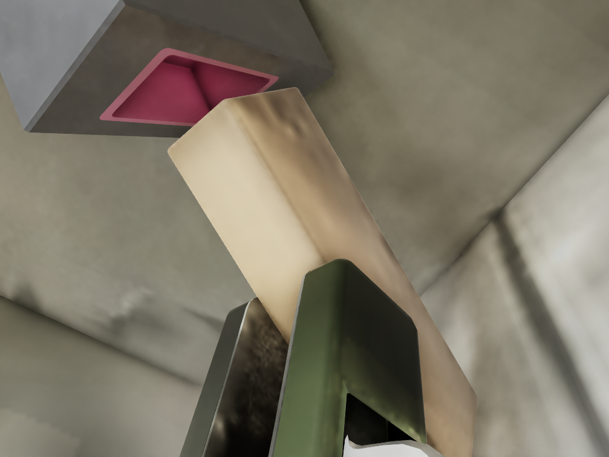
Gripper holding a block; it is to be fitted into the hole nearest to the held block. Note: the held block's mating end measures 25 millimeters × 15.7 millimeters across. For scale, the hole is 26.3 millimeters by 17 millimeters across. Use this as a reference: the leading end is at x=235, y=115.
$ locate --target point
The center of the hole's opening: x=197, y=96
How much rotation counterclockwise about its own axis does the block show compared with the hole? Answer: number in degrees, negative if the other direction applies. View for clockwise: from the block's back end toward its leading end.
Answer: +1

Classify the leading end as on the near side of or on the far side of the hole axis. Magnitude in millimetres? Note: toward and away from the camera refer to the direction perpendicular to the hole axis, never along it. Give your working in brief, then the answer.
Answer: Leading end at x=235, y=115, hole at x=197, y=96
Gap along the axis ≈ 6.7 mm
Pushed straight in, it lands at x=220, y=82
Its miss has a component of 3.6 px to the near side
Scale that way ≈ 2.68 px/mm
Offset = 3.6 / 2.68 = 1.3 mm
Answer: 1.3 mm to the near side

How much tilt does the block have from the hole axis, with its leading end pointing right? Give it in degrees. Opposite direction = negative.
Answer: -8

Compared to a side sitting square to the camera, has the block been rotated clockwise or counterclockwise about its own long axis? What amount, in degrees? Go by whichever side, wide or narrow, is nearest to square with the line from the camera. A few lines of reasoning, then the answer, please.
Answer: Across its leading end, its midline runs from x=209, y=137 to x=265, y=90
Square to the camera, that would run from x=199, y=137 to x=272, y=92
So it's rolled about 33° counterclockwise
Answer: 33° counterclockwise

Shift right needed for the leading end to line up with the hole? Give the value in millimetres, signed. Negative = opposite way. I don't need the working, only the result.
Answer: -4.9

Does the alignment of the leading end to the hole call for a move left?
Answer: Yes

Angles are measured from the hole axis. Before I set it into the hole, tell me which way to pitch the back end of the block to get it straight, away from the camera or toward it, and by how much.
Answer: Toward the camera by 10°

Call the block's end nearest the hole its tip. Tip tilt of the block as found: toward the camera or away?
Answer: As found, the tip is tilted 10° toward the camera.

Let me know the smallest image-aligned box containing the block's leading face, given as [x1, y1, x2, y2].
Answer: [163, 84, 297, 150]

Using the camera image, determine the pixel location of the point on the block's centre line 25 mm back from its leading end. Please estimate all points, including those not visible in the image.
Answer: x=309, y=233

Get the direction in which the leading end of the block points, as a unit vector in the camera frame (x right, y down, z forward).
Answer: [-0.53, -0.84, -0.09]
